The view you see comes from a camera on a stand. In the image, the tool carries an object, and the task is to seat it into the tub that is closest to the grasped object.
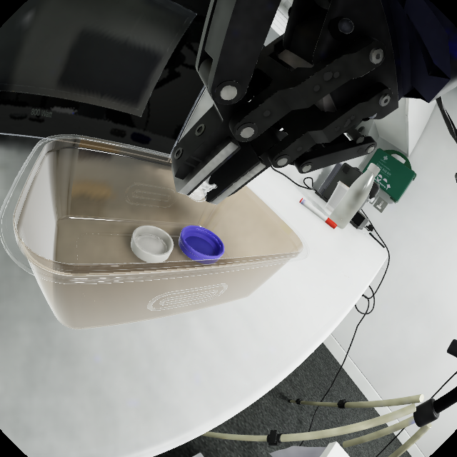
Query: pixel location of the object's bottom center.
[190, 189]

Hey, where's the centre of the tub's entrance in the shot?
[185, 189]

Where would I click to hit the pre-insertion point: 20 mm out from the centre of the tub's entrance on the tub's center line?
[201, 158]

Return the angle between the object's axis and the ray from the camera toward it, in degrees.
65°

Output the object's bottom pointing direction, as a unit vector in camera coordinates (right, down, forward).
[-0.70, 0.58, 0.41]

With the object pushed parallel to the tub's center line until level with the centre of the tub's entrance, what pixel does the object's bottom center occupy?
[188, 194]

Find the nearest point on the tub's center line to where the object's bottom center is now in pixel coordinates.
[188, 185]

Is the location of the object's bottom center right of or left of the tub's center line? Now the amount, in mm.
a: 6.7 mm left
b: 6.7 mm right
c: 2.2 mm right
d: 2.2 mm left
c

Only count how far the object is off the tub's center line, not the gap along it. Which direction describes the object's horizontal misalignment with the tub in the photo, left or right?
Right

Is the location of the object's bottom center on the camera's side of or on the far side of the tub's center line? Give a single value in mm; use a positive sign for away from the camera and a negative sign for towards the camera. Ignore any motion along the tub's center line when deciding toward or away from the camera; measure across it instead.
-4.1

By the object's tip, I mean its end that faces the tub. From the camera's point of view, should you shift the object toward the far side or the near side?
The far side

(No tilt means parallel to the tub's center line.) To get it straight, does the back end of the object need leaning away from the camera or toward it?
Away from the camera

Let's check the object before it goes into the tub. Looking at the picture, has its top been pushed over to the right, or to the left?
Right
